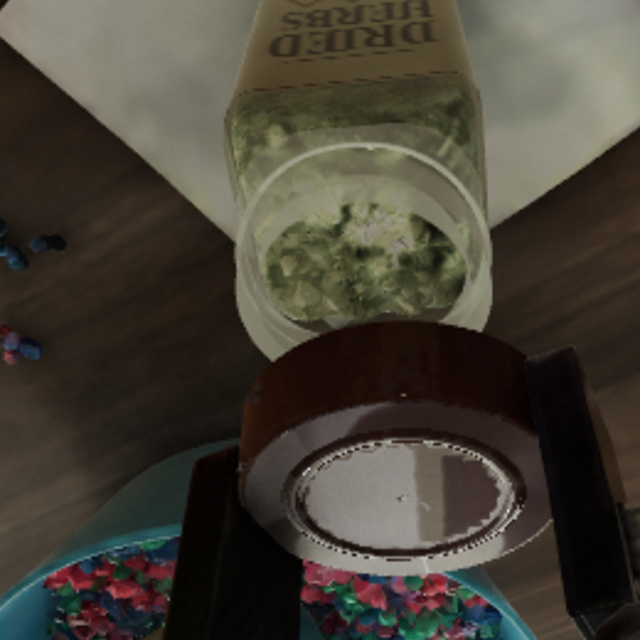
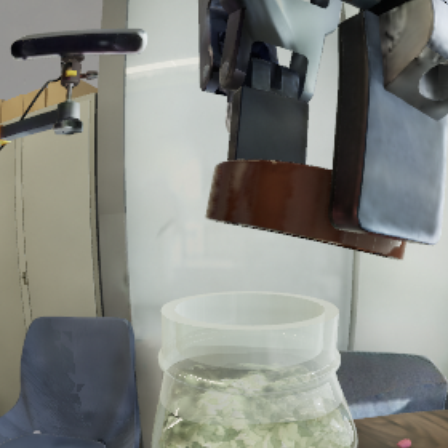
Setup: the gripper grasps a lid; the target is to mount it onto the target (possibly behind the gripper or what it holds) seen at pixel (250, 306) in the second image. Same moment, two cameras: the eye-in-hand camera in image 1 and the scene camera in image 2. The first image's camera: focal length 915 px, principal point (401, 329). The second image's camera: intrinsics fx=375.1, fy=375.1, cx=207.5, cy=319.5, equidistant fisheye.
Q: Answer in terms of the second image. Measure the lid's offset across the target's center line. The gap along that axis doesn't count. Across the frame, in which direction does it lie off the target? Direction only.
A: right
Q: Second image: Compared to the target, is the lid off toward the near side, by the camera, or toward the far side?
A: Toward the far side, 6.5 mm.
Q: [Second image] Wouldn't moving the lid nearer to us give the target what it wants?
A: Yes
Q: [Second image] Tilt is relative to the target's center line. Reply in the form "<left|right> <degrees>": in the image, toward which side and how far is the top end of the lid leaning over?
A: right 11
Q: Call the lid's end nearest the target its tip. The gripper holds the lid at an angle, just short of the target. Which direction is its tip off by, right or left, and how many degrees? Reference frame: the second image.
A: Left, 11 degrees
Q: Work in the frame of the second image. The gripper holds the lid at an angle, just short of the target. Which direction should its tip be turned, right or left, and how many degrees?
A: Right, 11 degrees
